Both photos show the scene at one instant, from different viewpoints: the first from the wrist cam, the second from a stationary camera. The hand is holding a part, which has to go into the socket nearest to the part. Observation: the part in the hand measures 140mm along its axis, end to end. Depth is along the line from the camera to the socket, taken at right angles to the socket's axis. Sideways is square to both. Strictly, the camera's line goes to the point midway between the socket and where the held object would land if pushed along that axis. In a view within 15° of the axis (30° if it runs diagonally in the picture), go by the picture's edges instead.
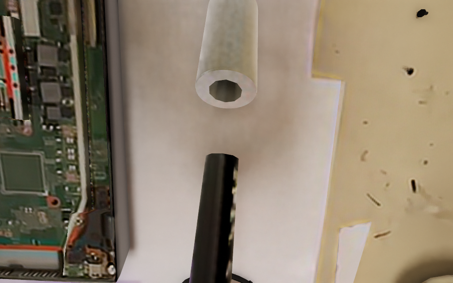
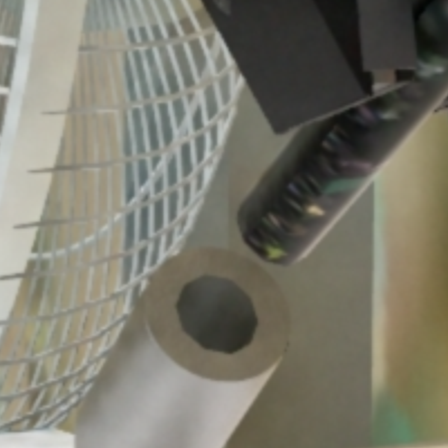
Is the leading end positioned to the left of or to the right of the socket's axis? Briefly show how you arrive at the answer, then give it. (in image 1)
Leading end at (222, 157), socket at (225, 91)
Gap along the axis ≈ 22.9 mm
Pushed straight in, it lands at (228, 91)
Its miss has a component of 2.1 px to the right
Scale that way ≈ 3.03 px/mm
Offset = 2.1 / 3.03 = 0.7 mm
Answer: Right

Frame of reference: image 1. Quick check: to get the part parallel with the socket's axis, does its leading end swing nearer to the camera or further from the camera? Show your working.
If it were straight, the part would be seen about 72° from end-on
It's seen about 78° from end-on
Its back end leans 78 - 72 = 6° further from the camera, so its leading end points nearer to the camera
Answer: Further
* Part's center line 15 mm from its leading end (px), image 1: (217, 213)
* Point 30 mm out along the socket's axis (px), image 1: (218, 182)
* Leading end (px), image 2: (273, 227)
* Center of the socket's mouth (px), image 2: (218, 313)
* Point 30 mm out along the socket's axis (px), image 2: (286, 201)
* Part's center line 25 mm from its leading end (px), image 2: (341, 147)
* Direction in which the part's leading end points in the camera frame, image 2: [-0.24, 0.32, 0.92]
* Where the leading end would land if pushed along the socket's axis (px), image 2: (222, 311)

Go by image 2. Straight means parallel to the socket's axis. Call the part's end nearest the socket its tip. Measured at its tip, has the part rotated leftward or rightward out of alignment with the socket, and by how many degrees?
Leftward, 4°

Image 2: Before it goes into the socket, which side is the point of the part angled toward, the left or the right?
It's angled toward the left.
